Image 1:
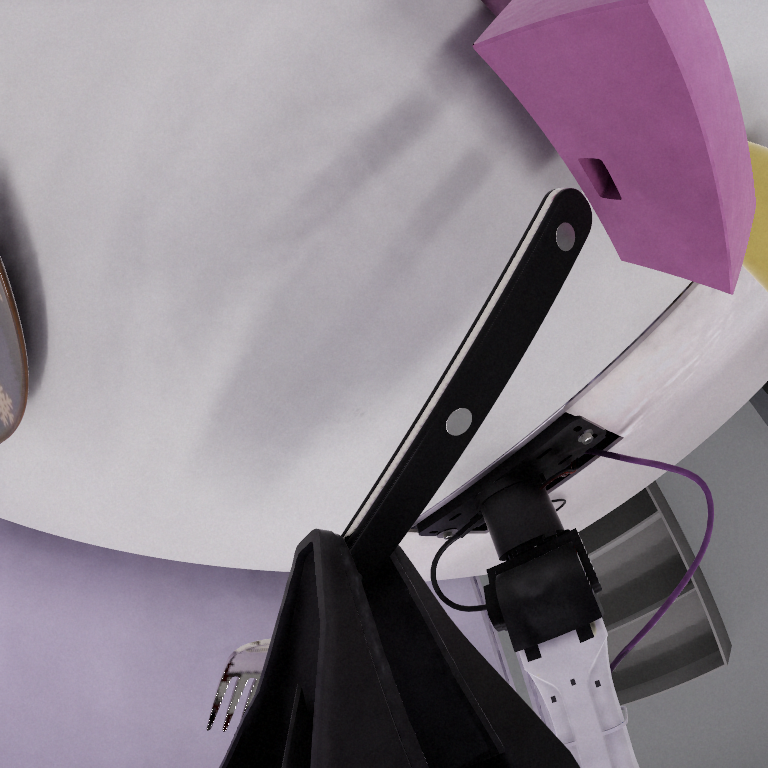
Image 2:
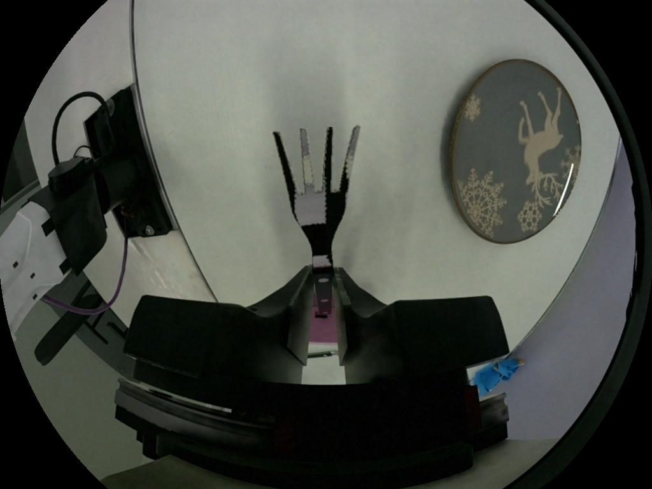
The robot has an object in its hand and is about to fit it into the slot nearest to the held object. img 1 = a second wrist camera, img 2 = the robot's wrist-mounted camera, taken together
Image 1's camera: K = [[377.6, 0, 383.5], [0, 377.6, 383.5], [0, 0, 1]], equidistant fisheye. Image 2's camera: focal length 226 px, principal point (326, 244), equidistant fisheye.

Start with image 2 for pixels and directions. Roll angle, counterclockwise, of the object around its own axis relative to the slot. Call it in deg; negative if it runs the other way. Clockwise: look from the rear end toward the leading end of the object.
7
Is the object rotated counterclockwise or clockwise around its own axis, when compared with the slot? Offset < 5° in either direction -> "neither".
counterclockwise
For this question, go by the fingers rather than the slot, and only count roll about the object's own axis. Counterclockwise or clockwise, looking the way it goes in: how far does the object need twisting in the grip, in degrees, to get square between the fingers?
clockwise, 5 degrees
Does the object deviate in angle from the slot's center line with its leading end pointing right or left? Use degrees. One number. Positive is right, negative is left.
0
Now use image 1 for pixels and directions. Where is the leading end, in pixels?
(577, 195)
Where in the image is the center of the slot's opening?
(600, 179)
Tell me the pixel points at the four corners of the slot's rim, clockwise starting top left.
(576, 157), (601, 158), (623, 200), (599, 197)
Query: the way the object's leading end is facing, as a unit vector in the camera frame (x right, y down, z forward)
[0.51, -0.85, -0.14]
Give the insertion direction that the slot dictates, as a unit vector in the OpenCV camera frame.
[0.51, -0.85, -0.13]
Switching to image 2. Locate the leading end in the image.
(325, 312)
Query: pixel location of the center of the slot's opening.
(320, 314)
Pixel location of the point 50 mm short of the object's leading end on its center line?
(324, 300)
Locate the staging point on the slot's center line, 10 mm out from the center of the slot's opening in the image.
(320, 312)
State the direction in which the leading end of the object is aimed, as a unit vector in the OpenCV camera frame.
[0.01, 0.50, 0.86]
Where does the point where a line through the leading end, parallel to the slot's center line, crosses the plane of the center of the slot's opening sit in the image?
(325, 314)
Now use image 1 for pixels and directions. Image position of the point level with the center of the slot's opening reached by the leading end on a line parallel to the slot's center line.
(592, 165)
